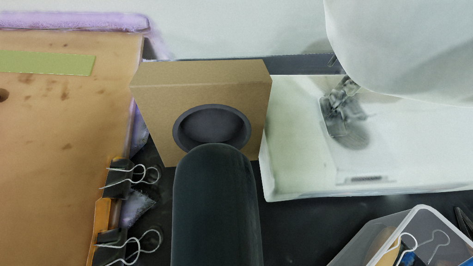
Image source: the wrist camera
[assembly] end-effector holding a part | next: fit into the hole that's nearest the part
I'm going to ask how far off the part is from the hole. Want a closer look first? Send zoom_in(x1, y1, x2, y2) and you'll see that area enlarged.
zoom_in(80, 26, 320, 266)
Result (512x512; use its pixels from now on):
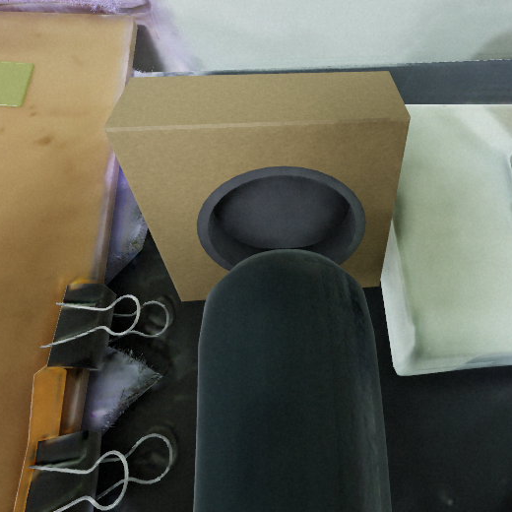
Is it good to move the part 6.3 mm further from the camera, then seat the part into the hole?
Not yet. That move goes the wrong way. Shift the part 6.3 mm nearer to the camera. Then guide it straight in.
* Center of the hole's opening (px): (283, 232)
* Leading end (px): (286, 285)
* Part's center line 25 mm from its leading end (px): (287, 354)
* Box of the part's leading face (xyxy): [223, 245, 346, 318]
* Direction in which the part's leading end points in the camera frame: [-0.10, -0.72, 0.69]
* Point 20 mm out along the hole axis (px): (285, 277)
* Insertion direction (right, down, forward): [-0.11, -0.72, 0.69]
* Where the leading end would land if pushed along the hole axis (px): (284, 244)
